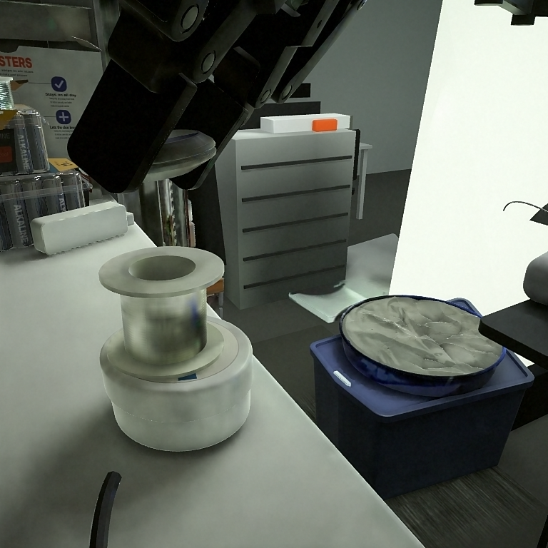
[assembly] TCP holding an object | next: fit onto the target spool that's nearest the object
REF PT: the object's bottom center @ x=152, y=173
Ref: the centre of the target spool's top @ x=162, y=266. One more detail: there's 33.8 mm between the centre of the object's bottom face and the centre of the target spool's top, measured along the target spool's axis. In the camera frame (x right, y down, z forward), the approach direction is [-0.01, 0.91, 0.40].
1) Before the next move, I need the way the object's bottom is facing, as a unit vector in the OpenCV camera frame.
[0.09, 0.91, 0.41]
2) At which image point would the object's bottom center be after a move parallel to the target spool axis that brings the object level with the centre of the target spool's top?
x=161, y=267
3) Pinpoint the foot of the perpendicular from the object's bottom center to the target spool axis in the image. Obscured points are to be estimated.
x=153, y=172
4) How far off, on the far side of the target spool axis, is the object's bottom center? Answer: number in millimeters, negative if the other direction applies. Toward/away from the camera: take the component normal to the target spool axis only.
-0.1
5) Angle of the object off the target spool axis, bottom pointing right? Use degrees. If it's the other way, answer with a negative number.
6
